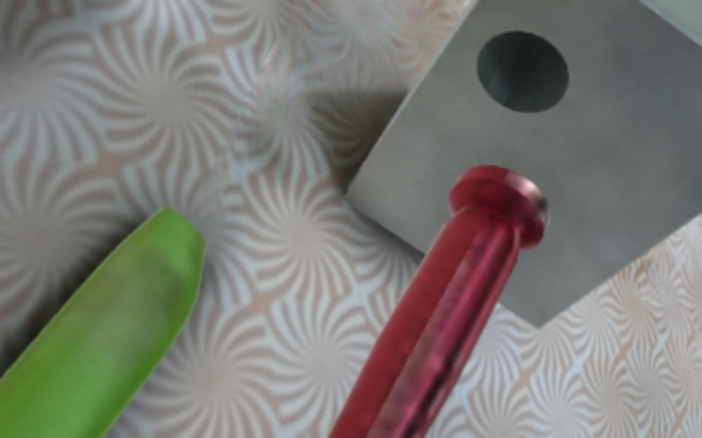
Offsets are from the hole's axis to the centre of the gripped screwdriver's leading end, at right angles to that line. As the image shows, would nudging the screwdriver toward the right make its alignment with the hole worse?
Yes
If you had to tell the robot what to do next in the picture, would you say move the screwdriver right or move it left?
I'd say move it left.
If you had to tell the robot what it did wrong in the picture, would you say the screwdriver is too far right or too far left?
I'd say it's too far right.
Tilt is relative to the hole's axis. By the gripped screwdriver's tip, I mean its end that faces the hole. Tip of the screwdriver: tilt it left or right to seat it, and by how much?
Left by 3.0°
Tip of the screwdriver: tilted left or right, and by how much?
Right by 3.0°
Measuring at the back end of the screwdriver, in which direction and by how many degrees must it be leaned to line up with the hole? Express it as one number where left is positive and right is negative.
-3.0°
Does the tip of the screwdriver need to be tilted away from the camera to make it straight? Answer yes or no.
yes
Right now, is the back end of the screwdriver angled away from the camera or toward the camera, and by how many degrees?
Away from the camera, 5.0 degrees
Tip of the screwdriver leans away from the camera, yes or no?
No
